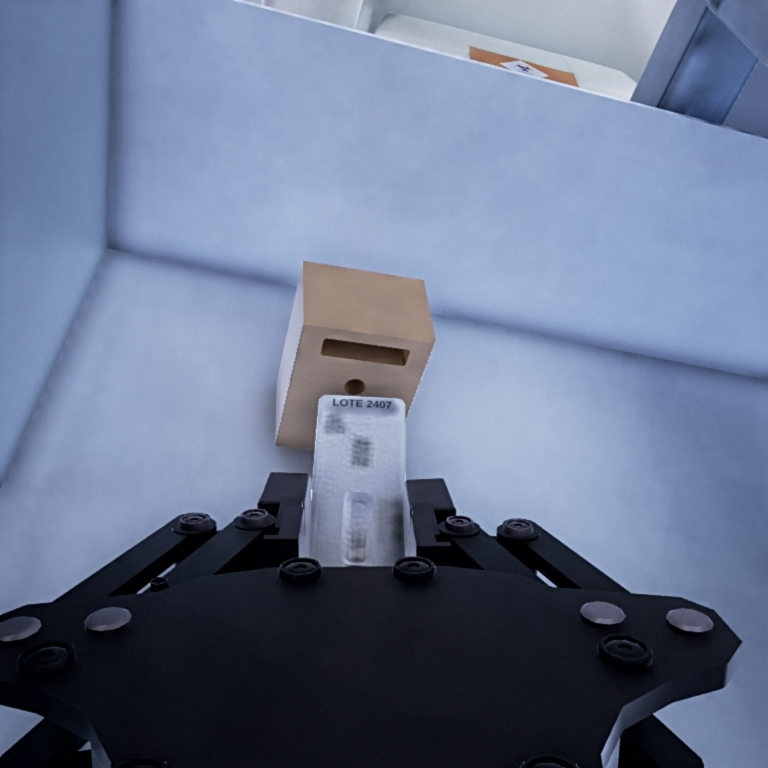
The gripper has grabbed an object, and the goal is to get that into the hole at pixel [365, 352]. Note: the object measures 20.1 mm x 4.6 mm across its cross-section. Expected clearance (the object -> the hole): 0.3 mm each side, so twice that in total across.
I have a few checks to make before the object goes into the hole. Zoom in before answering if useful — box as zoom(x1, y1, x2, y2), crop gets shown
zoom(200, 280, 490, 570)
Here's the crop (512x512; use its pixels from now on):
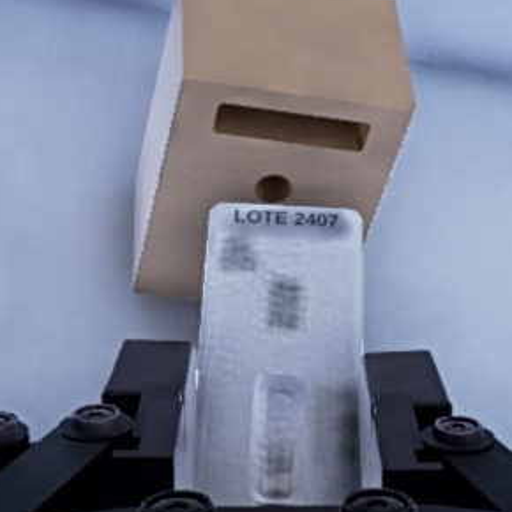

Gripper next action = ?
Tilt the object's tail end 6° right and 8° toward the camera, pivoting on its leading end. Twist it 10° clockwise, as seen from its tail end. Shift the object 1.8 mm right and 8.7 mm toward the camera. Then guide it straight in.
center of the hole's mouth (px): (291, 128)
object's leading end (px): (286, 214)
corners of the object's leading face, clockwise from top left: (211, 199), (362, 207), (359, 228), (211, 220)
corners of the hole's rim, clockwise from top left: (218, 102), (372, 123), (361, 152), (211, 132)
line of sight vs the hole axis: 41°
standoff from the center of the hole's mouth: 7.3 mm
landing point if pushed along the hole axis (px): (282, 176)
